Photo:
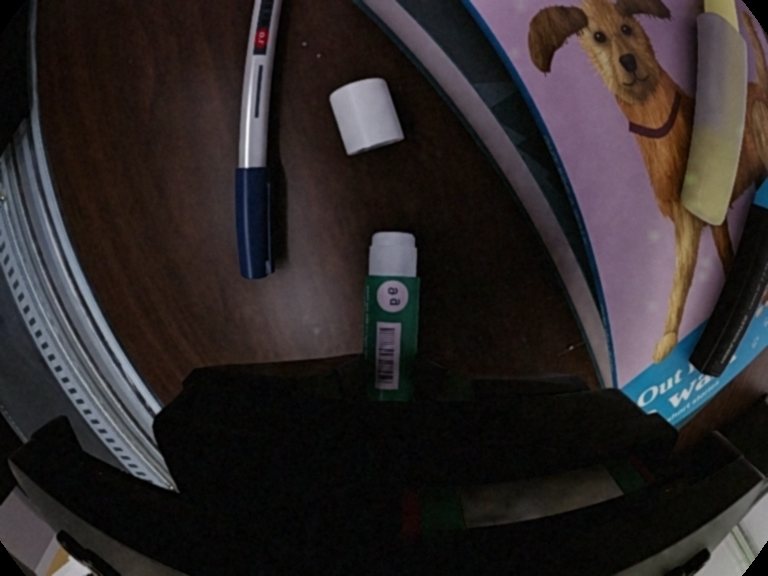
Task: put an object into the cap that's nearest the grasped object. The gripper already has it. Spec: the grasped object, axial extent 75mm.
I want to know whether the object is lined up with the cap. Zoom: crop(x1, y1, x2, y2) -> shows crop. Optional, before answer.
crop(220, 40, 580, 400)
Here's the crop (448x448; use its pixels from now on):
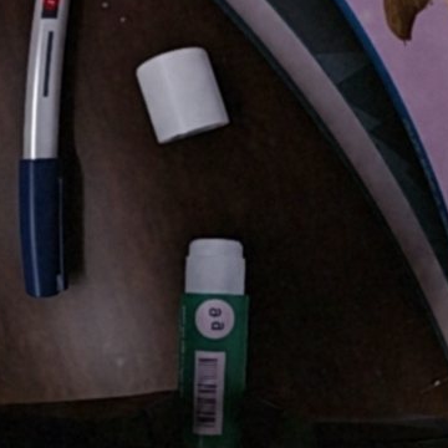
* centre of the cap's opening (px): (194, 132)
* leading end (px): (216, 242)
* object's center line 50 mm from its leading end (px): (209, 417)
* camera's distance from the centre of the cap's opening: 10.8 cm
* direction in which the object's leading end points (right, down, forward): [0.04, -1.00, -0.03]
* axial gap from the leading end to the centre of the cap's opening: 31.0 mm
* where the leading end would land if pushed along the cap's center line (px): (182, 136)
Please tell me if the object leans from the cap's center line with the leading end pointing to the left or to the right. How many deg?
right, 18 degrees
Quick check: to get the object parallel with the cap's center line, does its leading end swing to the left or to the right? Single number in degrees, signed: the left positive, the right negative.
18
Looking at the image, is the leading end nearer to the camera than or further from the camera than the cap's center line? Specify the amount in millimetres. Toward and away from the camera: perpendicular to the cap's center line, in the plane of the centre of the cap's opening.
Can't tell exactly from this view: probably between 4.0 mm nearer and 20.0 mm further. I'd look again from closer, or from another side.
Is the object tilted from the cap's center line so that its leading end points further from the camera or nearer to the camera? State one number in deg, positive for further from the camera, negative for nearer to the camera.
22
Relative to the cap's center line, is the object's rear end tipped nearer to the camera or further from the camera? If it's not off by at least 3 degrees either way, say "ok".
nearer
